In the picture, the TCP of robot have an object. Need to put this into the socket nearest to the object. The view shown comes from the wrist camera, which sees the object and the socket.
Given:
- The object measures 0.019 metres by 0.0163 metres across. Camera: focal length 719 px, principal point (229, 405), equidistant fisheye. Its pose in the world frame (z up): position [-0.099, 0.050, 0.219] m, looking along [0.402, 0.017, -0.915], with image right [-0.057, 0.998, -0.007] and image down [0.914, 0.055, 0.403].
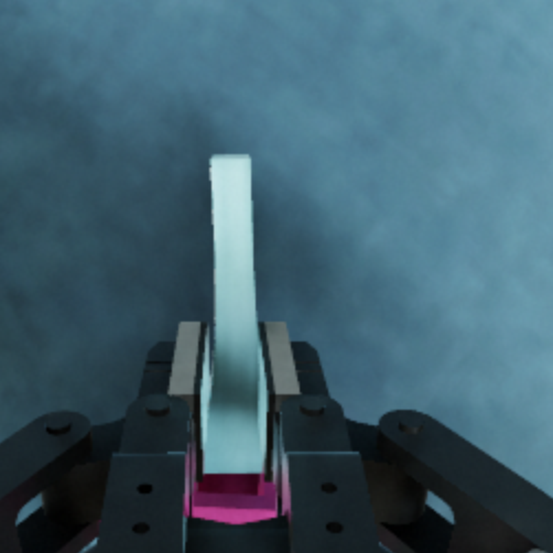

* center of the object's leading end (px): (229, 456)
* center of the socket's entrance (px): (229, 474)
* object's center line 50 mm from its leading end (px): (225, 266)
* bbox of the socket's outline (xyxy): [195, 455, 264, 495]
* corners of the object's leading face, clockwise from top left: (199, 440), (259, 439), (262, 472), (196, 473)
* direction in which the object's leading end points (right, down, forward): [0.02, 0.92, 0.39]
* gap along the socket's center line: 4.4 mm
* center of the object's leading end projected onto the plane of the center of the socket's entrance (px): (228, 470)
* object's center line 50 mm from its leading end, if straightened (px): (241, 267)
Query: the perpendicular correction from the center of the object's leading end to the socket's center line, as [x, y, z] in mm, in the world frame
[0.0, 0.4, 2.0]
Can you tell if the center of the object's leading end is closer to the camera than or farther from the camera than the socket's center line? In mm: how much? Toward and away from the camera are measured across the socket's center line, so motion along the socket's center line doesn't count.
farther, 2.0 mm
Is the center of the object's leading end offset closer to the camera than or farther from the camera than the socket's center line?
farther
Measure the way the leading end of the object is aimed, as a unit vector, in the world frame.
[1.00, 0.08, 0.02]
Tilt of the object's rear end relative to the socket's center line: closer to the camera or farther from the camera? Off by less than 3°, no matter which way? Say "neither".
neither
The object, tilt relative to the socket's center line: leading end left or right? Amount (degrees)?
right, 5°
